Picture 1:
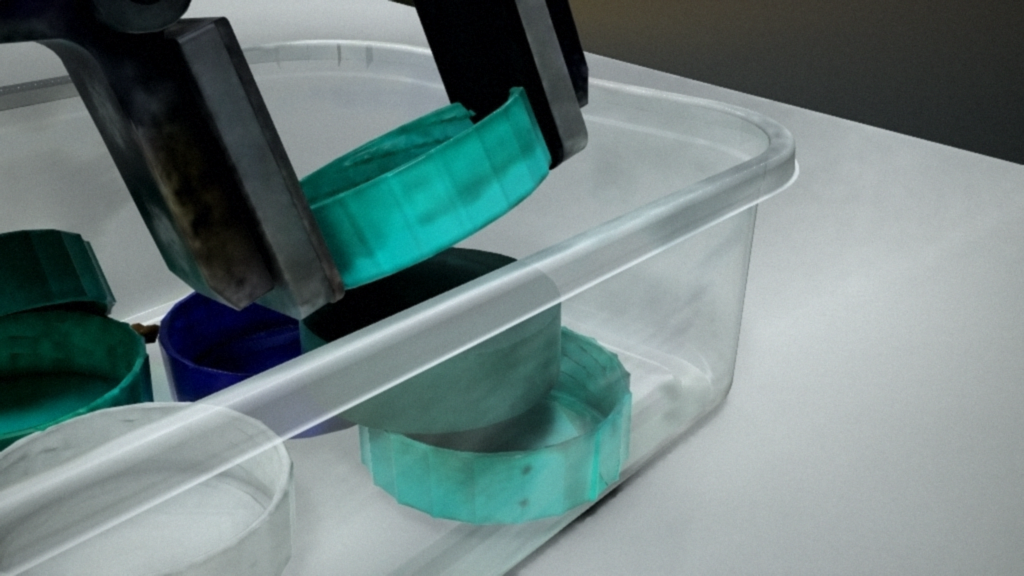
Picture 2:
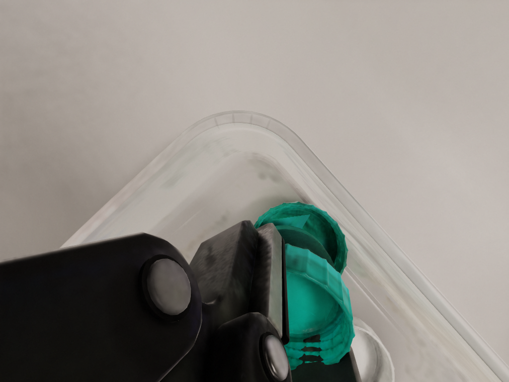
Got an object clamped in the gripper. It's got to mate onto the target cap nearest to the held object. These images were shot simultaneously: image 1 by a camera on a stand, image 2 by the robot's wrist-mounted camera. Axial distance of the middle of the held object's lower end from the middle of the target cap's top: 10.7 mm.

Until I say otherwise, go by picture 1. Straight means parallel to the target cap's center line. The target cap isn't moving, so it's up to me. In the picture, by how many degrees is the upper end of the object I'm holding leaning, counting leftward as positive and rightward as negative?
24.4°
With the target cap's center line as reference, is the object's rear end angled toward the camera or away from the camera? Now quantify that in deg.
away, 8.8°
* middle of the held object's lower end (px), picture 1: (425, 227)
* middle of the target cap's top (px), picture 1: (430, 296)
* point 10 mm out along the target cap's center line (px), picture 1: (428, 231)
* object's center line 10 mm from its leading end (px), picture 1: (393, 163)
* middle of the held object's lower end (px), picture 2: (285, 292)
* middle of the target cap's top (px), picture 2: (284, 280)
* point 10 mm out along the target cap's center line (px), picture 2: (285, 290)
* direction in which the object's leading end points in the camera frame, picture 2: [0.26, -0.39, 0.88]
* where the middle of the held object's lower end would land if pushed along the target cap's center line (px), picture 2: (284, 281)
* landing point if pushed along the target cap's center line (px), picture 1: (427, 296)
